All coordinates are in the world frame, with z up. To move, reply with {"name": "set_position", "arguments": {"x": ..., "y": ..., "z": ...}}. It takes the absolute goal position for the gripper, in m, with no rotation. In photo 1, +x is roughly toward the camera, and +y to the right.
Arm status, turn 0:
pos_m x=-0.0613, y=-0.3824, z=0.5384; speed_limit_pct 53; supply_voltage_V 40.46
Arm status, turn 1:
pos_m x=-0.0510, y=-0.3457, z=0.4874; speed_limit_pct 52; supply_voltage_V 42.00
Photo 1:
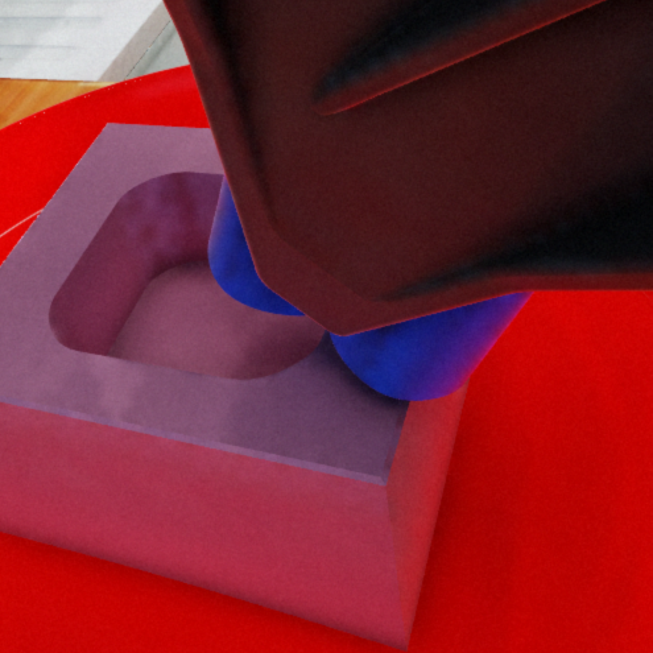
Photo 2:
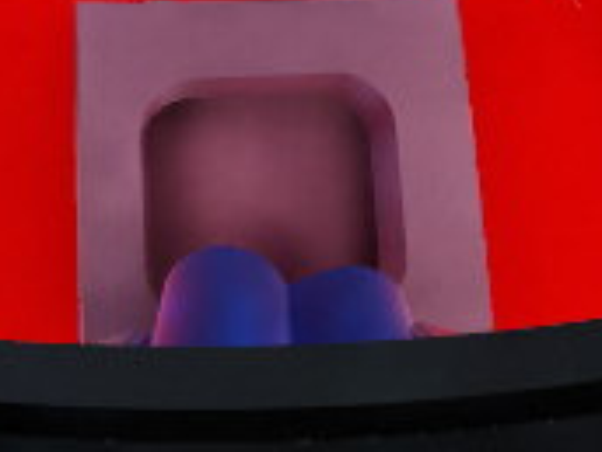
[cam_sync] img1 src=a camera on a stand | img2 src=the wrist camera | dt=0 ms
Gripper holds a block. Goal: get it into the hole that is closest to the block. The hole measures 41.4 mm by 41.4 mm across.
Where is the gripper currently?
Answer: x=-0.0510, y=-0.3457, z=0.4874
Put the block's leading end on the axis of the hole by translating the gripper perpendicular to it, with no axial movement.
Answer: {"name": "set_position", "arguments": {"x": -0.0650, "y": -0.3677, "z": 0.4874}}
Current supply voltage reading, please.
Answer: 42.00 V
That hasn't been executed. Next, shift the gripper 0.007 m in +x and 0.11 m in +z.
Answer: {"name": "set_position", "arguments": {"x": -0.0440, "y": -0.3457, "z": 0.5974}}
